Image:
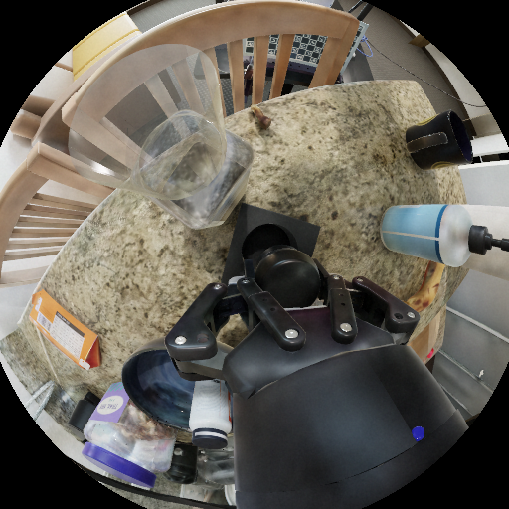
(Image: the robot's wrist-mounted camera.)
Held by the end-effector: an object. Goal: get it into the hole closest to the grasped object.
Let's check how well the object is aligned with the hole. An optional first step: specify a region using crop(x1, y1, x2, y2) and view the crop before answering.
crop(220, 210, 370, 360)
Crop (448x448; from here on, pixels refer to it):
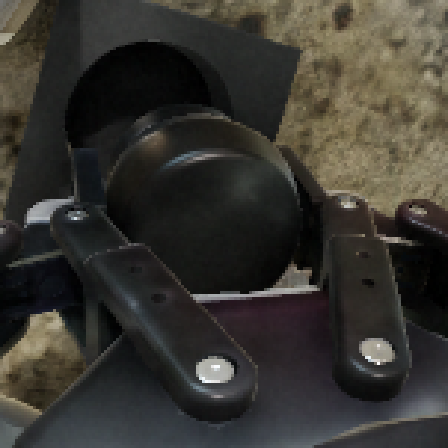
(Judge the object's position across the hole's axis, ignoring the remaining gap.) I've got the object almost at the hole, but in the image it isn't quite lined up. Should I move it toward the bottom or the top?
top
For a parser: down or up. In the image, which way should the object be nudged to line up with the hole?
up
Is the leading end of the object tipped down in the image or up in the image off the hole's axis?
Up
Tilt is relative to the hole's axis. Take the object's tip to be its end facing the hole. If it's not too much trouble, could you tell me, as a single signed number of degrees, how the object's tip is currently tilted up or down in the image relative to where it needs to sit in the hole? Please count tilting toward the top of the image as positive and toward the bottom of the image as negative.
+6°
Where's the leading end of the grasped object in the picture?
(181, 176)
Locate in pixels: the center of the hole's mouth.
(151, 127)
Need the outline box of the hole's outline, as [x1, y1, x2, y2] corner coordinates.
[64, 40, 234, 209]
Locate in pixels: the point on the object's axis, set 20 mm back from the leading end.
(194, 201)
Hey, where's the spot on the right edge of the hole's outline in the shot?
(234, 126)
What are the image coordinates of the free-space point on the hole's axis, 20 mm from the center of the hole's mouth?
(163, 139)
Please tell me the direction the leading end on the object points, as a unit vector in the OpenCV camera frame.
[-0.05, -0.28, 0.96]
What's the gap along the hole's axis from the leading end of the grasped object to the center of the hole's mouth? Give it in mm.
Hard to tell from nearly end-on: about 0 to 9 mm. A side view would settle it.
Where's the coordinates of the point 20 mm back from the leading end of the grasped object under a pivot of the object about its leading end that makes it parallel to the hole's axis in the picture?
(197, 194)
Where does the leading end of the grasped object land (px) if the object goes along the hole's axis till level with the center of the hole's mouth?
(180, 174)
